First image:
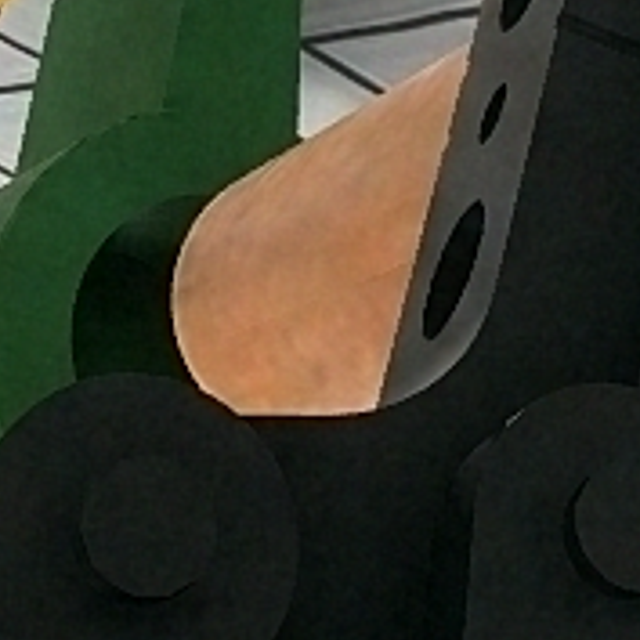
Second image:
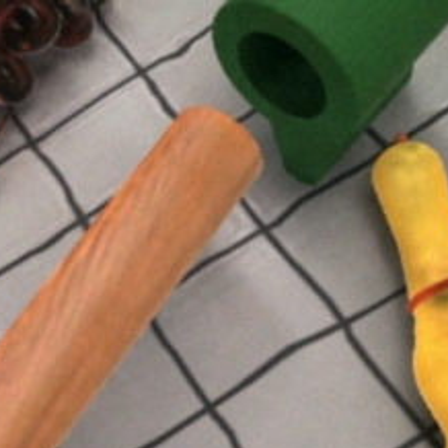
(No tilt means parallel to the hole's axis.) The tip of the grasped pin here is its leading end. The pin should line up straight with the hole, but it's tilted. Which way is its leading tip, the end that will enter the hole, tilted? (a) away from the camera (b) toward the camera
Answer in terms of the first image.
a

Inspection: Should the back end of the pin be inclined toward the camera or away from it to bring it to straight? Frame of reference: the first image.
The back end should be inclined 9° away from the camera.

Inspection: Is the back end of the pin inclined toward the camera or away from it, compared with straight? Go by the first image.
The back end is inclined 9° toward the camera.
